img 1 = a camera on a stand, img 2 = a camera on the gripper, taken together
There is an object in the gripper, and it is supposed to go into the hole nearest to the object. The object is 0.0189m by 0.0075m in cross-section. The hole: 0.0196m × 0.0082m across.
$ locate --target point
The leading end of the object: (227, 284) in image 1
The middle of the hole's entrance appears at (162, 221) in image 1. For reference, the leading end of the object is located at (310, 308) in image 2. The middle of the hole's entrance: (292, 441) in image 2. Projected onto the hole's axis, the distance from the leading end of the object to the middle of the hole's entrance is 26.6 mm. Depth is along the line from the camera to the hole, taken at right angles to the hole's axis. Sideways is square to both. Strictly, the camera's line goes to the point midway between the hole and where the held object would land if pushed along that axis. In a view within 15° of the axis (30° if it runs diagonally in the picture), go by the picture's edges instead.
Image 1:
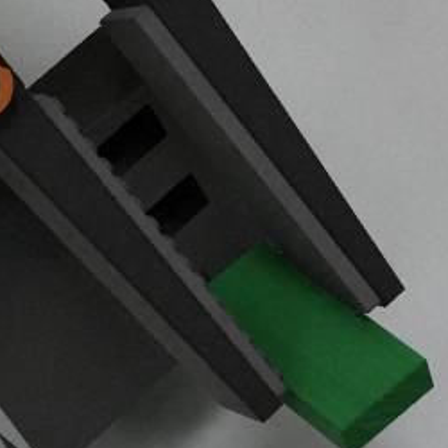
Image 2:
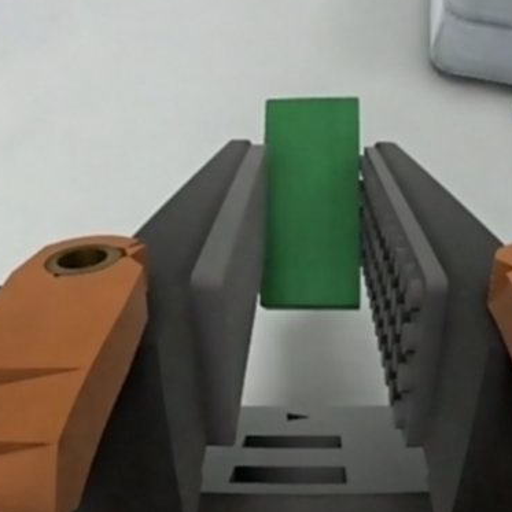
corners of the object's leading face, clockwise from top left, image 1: (180, 303), (262, 237), (272, 265), (192, 330)
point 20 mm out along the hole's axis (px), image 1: (222, 257)
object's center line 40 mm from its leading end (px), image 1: (379, 401)
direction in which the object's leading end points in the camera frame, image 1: [-0.60, -0.47, 0.65]
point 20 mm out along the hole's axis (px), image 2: (291, 342)
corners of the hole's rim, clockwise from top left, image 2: (245, 435), (340, 435), (342, 448), (240, 447)
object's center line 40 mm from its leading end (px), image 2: (313, 115)
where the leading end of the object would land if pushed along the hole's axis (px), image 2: (311, 441)
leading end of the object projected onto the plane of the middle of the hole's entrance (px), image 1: (147, 234)
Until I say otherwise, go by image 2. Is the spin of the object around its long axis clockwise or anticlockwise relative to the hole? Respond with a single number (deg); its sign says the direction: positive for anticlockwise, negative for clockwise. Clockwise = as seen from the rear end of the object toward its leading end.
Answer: -5
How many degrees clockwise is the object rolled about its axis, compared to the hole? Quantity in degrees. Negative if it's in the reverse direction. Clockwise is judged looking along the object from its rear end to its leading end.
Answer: 5
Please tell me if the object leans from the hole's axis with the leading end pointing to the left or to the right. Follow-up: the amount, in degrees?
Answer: left, 1°
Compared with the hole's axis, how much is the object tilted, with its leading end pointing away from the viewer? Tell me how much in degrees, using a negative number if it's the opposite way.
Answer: -11
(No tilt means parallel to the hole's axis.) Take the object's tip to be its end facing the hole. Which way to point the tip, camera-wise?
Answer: Away from the camera.
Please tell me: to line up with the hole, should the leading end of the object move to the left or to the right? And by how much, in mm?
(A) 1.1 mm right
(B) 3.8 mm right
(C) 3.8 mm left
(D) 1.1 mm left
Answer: C
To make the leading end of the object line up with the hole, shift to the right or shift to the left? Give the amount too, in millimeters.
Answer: left, 3.8 mm
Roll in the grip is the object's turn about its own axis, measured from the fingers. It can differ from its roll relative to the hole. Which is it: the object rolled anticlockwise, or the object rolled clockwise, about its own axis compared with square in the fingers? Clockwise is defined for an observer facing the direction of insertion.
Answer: clockwise
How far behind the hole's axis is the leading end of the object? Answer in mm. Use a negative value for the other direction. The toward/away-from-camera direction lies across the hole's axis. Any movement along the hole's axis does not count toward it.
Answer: -0.1
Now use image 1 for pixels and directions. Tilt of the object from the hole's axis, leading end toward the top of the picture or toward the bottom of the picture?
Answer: up
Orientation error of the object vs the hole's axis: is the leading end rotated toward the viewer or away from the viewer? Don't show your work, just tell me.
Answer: toward
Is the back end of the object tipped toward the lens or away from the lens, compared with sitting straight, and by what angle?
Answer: Away from the lens, 10°
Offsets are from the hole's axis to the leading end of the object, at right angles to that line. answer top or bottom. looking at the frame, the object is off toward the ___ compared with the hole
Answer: bottom
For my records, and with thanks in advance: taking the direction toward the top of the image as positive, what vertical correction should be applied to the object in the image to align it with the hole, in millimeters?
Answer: +3.5 mm
